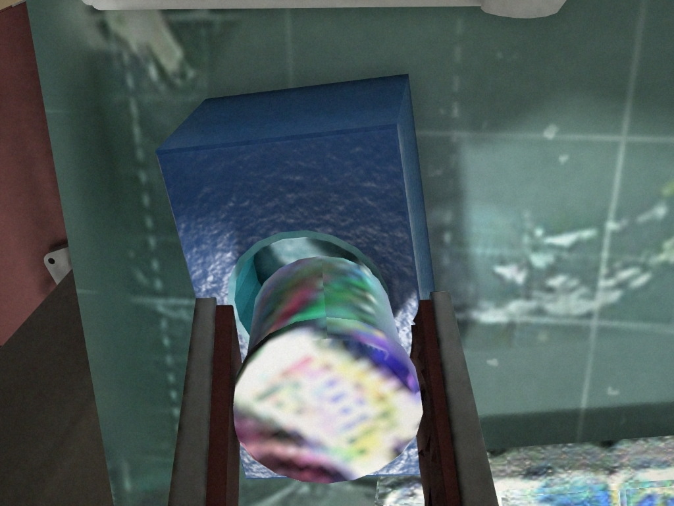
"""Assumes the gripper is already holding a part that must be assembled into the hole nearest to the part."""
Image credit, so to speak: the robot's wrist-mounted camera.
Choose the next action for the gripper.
Swing the part's rear end 12° left, pivoting on its leading end. Move the part 3.2 mm left and 1.3 mm away from the camera. Then slide it straight in.
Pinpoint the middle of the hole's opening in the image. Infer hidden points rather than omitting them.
x=308, y=305
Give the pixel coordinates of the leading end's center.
x=321, y=314
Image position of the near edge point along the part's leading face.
x=340, y=257
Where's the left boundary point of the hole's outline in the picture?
x=235, y=282
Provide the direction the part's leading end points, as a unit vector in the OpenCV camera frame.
[-0.05, -0.51, 0.86]
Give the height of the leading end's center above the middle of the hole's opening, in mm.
3.8 mm
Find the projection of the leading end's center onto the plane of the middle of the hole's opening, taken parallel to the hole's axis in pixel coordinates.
x=324, y=304
